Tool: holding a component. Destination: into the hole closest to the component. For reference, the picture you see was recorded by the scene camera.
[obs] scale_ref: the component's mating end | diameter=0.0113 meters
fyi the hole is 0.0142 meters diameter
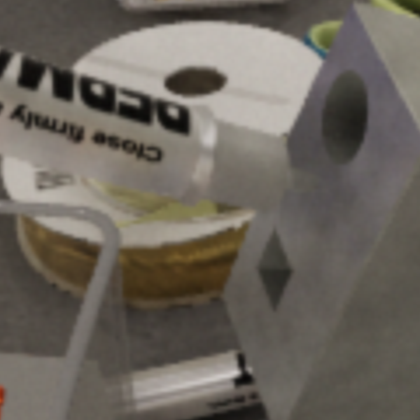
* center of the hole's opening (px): [344, 117]
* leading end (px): [317, 184]
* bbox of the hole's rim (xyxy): [322, 70, 368, 165]
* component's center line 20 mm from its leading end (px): [200, 157]
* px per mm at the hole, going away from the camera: 3.2
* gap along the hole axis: 2 mm
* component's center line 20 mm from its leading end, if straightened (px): [197, 167]
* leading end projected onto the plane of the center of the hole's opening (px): [327, 185]
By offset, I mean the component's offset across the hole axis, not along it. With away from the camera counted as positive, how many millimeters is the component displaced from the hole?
3 mm
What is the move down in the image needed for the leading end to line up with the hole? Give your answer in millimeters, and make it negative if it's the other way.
-10
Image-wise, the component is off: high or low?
Low
